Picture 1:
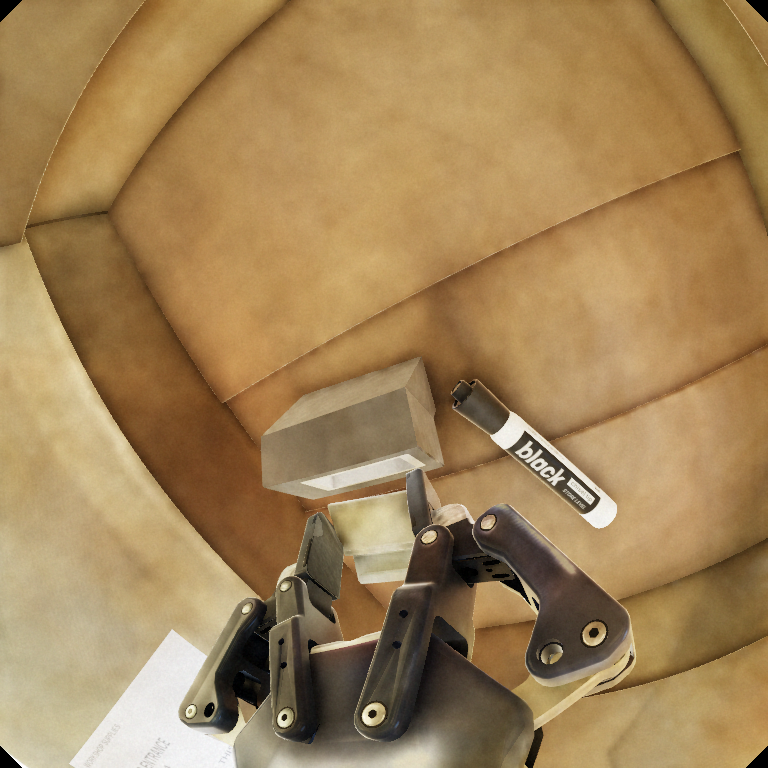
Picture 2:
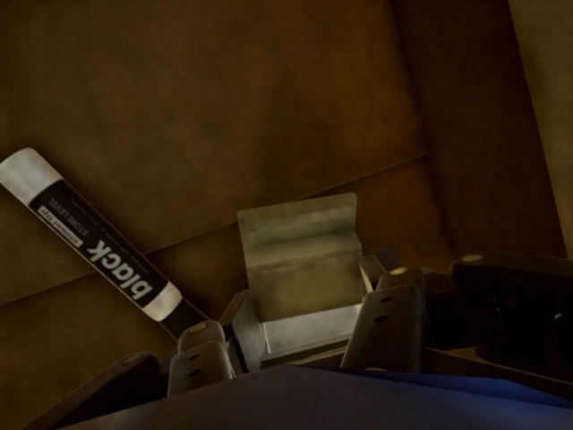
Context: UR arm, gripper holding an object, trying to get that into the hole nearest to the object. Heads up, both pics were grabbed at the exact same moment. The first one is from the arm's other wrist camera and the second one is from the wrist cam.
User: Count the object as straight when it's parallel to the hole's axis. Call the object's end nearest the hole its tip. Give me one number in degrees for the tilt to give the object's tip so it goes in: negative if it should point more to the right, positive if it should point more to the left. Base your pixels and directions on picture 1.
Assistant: -2°
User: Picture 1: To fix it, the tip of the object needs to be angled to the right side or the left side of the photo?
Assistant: It needs to be angled to the right side.
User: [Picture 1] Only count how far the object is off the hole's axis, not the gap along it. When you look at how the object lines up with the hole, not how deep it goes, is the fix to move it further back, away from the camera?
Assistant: No
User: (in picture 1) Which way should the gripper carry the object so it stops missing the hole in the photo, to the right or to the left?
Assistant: It should carry it to the left.
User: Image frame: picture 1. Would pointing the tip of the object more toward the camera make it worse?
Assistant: Yes
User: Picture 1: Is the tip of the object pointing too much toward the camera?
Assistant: Yes
